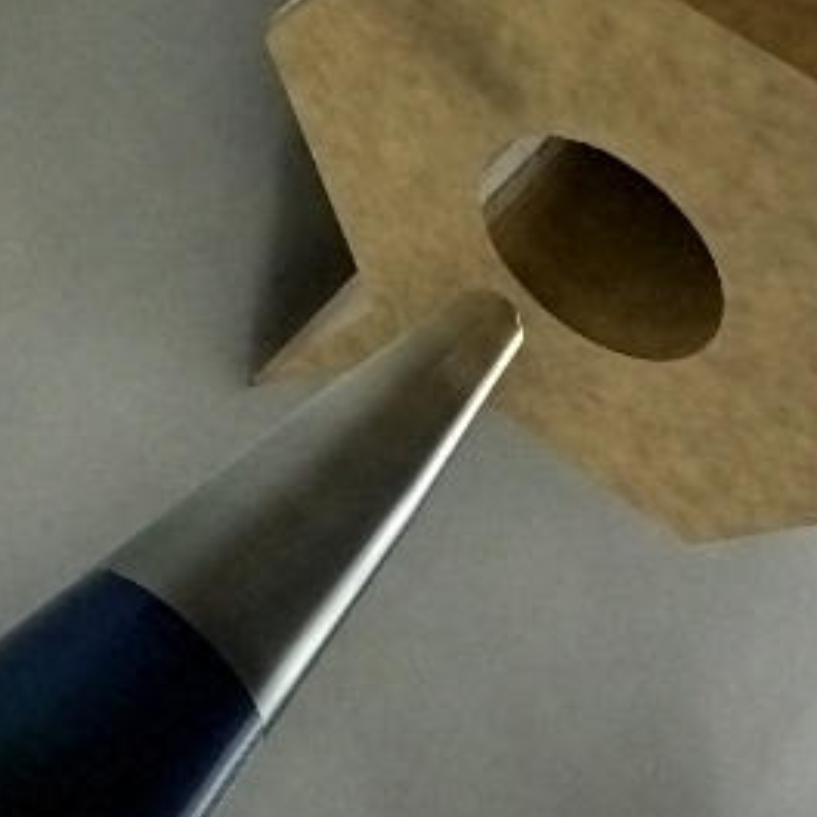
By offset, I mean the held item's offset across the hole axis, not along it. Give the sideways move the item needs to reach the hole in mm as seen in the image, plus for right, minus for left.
+1.2 mm

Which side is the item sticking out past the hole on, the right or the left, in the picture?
left

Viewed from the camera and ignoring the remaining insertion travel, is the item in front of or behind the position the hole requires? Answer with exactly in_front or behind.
in_front
